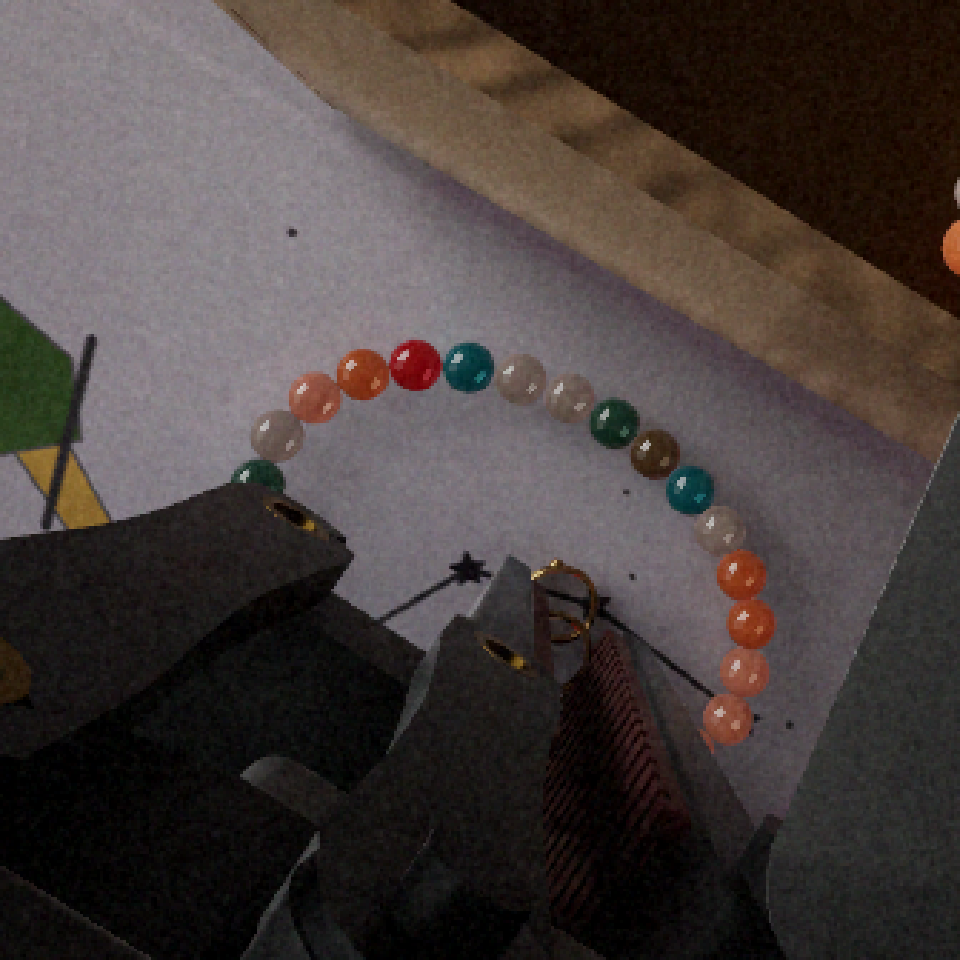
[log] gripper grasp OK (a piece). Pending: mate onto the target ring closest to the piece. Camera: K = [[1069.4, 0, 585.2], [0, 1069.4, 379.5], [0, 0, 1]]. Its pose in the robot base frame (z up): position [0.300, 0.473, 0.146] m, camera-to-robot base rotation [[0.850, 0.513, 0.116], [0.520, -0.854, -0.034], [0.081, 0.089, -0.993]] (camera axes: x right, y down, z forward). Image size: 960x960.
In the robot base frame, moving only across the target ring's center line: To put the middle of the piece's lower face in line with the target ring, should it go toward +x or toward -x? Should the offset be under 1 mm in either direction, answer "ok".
-x
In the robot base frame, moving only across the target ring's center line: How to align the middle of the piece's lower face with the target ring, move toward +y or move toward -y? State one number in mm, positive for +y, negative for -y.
5.5
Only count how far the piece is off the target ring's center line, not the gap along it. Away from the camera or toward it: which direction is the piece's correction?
Toward the camera.
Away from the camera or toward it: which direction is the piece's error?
Away from the camera.
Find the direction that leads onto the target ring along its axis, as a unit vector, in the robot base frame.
[0.00, 0.00, -1.00]
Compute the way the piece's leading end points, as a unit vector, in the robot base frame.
[0.06, -0.11, -0.99]
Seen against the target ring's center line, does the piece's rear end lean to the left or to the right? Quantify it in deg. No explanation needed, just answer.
1.2 degrees right
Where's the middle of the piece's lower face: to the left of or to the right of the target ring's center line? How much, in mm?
2.1 mm left
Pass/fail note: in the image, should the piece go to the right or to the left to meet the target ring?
To the right
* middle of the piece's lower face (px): (552, 651)
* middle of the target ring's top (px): (558, 603)
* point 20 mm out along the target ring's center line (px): (566, 646)
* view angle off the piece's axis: 12.5 degrees
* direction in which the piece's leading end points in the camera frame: [-0.08, 0.04, 1.00]
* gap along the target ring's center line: 5.2 mm
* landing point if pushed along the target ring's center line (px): (551, 639)
